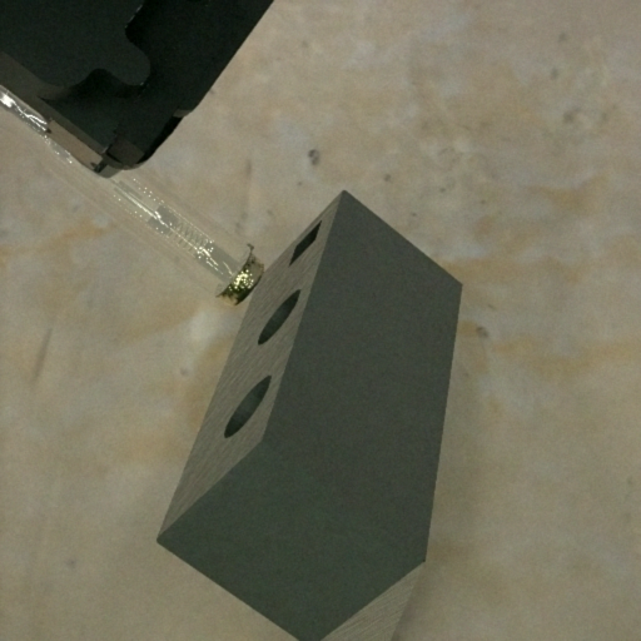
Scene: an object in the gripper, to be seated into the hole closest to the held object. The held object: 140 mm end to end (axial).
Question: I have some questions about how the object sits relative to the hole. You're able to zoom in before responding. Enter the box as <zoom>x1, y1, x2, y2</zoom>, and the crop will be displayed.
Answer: <zoom>80, 90, 380, 390</zoom>
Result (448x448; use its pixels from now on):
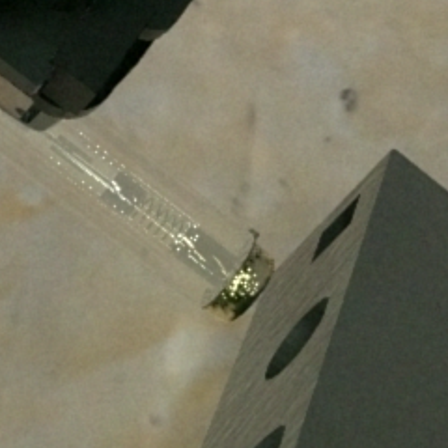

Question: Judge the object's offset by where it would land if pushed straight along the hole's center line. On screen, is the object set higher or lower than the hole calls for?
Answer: higher

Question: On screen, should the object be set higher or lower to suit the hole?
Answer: lower

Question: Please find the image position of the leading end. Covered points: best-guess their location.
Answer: [255, 295]

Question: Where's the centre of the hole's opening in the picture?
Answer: [297, 338]

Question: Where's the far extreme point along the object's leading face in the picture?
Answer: [249, 290]

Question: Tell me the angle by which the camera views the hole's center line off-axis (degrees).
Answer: 78

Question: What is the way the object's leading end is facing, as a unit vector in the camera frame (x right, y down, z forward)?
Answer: [0.77, 0.59, 0.25]

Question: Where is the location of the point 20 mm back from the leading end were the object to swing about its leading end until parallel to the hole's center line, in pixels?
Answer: [153, 216]

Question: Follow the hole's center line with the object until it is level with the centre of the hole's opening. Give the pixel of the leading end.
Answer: [303, 331]
